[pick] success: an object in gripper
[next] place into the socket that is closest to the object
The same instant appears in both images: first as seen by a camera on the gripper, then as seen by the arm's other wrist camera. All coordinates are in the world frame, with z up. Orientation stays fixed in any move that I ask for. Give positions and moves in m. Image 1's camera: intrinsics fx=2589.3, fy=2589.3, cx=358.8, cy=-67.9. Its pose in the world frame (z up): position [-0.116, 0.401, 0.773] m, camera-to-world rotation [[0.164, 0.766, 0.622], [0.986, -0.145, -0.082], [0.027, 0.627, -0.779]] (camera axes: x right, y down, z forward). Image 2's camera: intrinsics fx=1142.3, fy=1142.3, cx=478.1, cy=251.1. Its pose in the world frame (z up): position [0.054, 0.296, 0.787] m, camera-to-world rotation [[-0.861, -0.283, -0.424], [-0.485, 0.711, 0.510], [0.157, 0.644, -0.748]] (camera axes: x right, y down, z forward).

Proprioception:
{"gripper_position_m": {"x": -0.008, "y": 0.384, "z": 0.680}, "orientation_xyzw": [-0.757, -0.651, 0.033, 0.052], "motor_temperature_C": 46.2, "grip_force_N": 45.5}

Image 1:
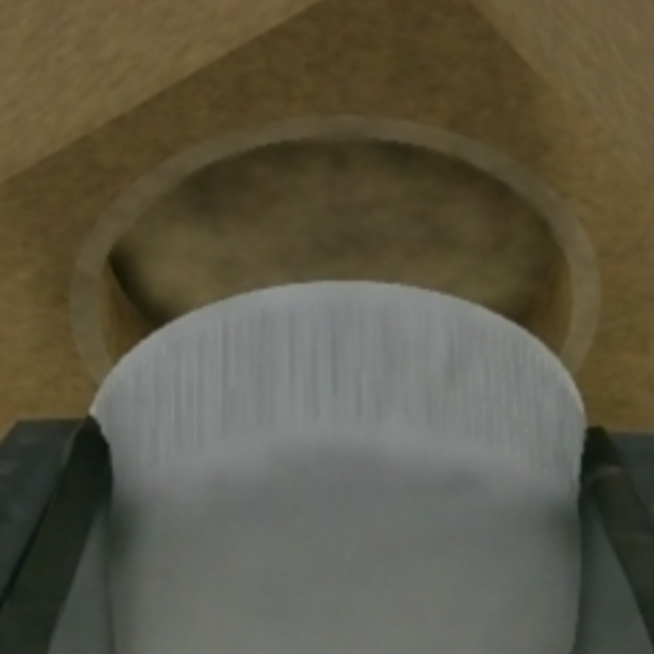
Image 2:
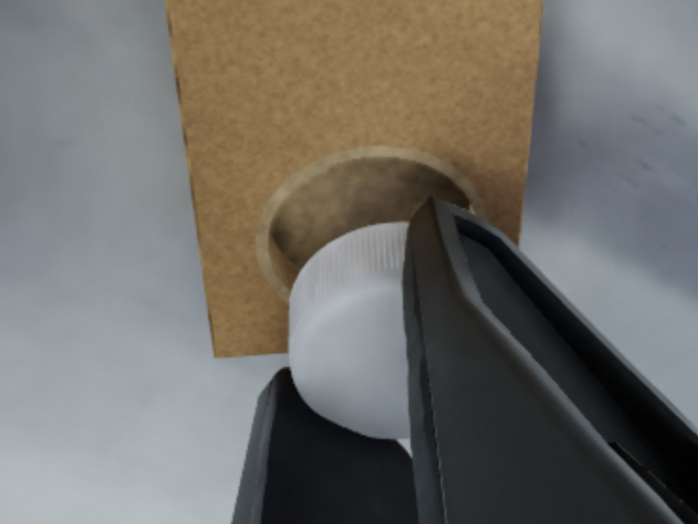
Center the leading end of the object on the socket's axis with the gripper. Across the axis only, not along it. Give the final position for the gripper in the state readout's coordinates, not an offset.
{"x": -0.006, "y": 0.384, "z": 0.680}
